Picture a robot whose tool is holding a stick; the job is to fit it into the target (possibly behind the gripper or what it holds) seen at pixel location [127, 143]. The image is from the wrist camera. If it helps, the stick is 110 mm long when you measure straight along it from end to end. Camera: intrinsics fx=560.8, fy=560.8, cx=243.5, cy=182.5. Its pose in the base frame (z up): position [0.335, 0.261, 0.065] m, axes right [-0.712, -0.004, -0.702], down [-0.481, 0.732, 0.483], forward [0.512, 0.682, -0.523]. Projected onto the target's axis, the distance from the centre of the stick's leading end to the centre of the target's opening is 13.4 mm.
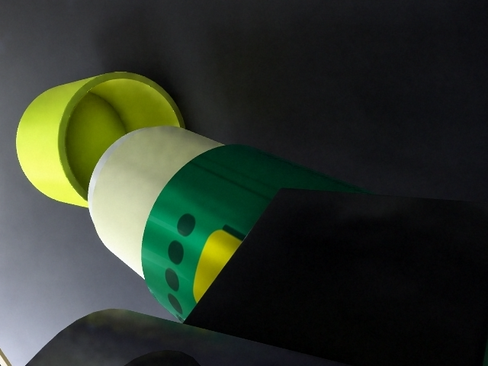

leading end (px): [146, 188]
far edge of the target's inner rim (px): [182, 147]
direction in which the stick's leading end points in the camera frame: [-0.62, -0.29, 0.73]
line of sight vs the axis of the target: 26.7°
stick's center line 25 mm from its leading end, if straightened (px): [221, 196]
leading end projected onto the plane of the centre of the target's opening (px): [116, 184]
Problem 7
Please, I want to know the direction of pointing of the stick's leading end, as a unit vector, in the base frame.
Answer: [0.95, 0.29, -0.08]
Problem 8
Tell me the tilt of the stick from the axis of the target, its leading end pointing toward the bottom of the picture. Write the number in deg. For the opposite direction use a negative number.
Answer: -13.8
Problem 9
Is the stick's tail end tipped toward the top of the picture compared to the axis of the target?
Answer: no
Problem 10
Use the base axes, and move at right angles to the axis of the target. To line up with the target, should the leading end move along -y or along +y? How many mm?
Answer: -y, 6 mm
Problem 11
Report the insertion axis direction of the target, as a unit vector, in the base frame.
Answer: [0.87, 0.50, 0.00]
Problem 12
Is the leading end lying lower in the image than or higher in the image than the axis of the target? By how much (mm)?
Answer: lower, 9 mm
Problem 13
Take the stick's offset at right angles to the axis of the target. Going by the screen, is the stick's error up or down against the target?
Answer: The error is down on the screen.
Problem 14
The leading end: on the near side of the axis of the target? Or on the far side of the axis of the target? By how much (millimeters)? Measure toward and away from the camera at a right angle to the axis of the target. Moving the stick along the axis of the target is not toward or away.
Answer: near side, 2 mm
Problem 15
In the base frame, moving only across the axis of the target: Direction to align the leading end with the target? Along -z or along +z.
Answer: -z
